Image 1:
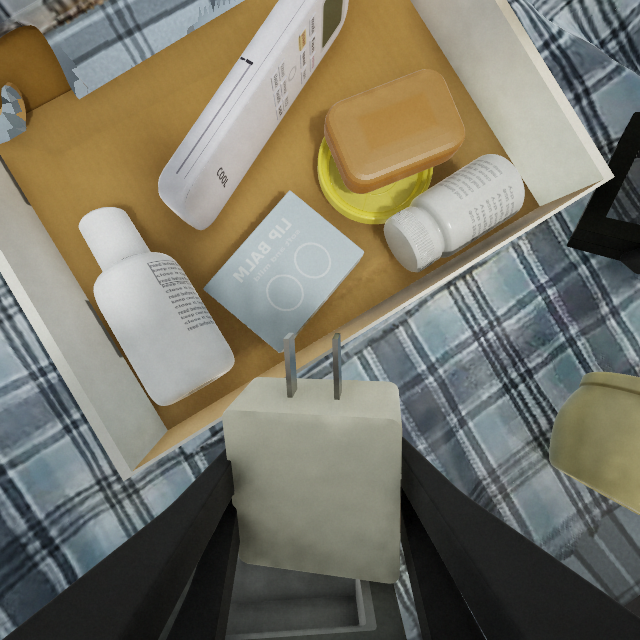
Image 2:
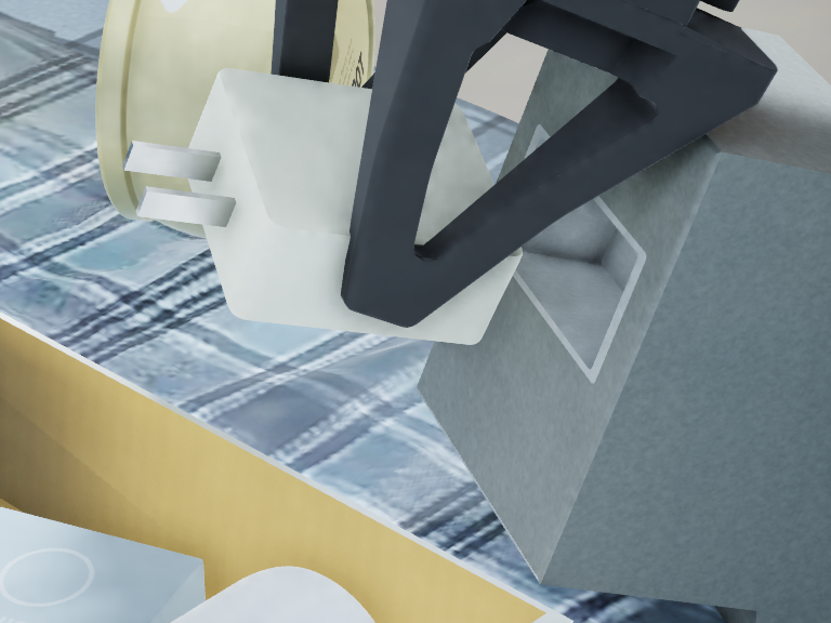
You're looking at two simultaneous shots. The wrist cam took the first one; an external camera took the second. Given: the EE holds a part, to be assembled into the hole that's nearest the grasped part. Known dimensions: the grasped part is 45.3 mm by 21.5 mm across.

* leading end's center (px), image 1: [322, 541]
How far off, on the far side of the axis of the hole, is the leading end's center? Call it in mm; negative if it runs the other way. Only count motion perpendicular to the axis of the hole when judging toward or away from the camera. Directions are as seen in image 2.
13
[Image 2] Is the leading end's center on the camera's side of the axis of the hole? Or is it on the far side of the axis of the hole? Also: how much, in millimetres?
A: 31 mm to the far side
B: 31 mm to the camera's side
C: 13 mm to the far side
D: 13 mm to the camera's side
C
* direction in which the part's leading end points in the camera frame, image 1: [0.04, 0.97, 0.23]
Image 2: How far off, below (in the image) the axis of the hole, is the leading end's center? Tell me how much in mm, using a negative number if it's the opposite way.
-2
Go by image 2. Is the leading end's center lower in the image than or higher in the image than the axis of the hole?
higher
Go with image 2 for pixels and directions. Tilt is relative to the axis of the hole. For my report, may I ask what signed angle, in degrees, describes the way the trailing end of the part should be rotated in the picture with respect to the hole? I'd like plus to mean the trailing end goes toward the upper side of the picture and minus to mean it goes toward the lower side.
+3°
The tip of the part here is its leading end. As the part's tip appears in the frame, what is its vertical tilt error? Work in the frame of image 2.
Tip tilted up
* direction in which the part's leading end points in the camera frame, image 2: [0.90, 0.10, 0.42]
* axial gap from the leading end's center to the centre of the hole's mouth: 13 mm
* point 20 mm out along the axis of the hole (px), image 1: [278, 535]
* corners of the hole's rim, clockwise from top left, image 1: [215, 555], [355, 546], [366, 625], [192, 637]
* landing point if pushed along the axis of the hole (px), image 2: [534, 233]
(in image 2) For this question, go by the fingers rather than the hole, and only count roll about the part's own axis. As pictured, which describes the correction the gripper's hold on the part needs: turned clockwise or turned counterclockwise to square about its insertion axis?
It needs to be turned counterclockwise.
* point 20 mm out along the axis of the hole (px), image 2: [467, 232]
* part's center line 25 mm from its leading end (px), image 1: [318, 470]
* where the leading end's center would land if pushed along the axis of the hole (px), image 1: [323, 573]
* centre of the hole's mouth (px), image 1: [283, 586]
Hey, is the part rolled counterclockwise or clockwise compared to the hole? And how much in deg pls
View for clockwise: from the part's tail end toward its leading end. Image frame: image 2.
12° clockwise
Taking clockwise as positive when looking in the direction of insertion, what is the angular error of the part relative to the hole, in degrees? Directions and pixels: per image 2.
12°
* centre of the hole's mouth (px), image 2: [565, 250]
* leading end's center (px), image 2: [472, 222]
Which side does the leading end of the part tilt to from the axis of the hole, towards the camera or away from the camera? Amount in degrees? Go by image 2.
1° towards
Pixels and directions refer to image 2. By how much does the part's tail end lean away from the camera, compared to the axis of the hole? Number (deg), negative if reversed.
1
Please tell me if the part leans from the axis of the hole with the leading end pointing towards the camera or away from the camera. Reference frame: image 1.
towards
